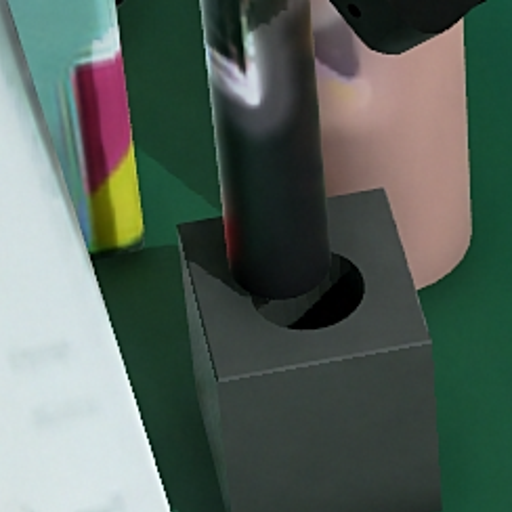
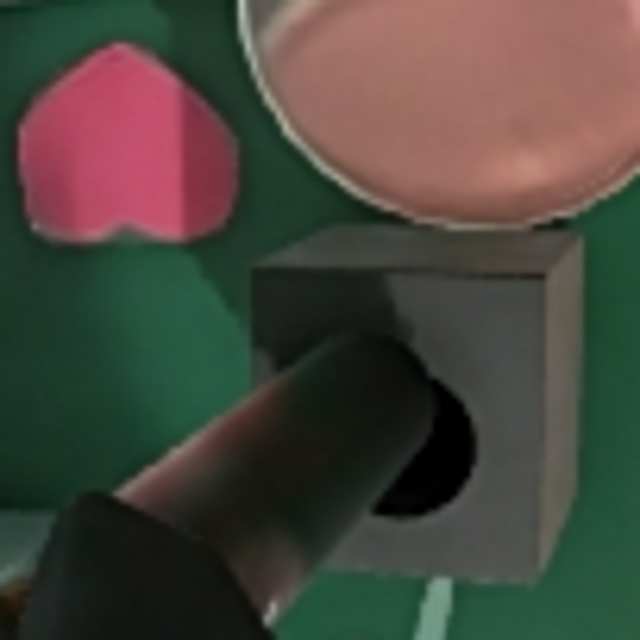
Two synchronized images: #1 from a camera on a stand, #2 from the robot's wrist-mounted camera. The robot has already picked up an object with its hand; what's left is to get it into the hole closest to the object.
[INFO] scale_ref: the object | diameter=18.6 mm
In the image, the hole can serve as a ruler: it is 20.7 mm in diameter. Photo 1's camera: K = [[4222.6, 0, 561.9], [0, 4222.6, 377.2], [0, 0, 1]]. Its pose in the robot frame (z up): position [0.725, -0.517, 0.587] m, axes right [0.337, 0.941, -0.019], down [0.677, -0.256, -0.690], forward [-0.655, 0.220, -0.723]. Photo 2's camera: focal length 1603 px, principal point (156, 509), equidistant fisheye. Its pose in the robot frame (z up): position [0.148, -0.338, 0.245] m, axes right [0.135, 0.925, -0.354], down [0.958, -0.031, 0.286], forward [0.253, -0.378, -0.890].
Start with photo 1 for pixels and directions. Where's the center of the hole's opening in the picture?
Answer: (307, 289)
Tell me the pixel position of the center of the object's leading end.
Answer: (280, 265)
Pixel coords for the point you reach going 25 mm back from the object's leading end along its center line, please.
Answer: (270, 165)
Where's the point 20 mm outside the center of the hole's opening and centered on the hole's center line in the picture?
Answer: (300, 210)
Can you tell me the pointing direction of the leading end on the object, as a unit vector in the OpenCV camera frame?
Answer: [0.02, 0.69, 0.72]
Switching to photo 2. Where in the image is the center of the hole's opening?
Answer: (397, 444)
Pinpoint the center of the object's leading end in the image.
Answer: (368, 399)
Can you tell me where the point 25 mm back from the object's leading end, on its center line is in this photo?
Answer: (317, 446)
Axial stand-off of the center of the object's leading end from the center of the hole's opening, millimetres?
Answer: 1.1 mm
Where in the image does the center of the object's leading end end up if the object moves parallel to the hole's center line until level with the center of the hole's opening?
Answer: (370, 397)
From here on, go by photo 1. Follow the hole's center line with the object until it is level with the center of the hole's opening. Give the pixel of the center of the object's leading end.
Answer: (280, 270)
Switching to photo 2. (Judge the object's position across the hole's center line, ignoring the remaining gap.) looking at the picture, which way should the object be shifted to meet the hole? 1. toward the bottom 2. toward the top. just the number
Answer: 1
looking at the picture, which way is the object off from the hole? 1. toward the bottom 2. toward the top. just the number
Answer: 2
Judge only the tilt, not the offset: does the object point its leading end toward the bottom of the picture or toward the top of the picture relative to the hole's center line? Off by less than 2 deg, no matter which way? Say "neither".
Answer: neither
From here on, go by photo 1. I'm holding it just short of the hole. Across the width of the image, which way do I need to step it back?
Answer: To the right.
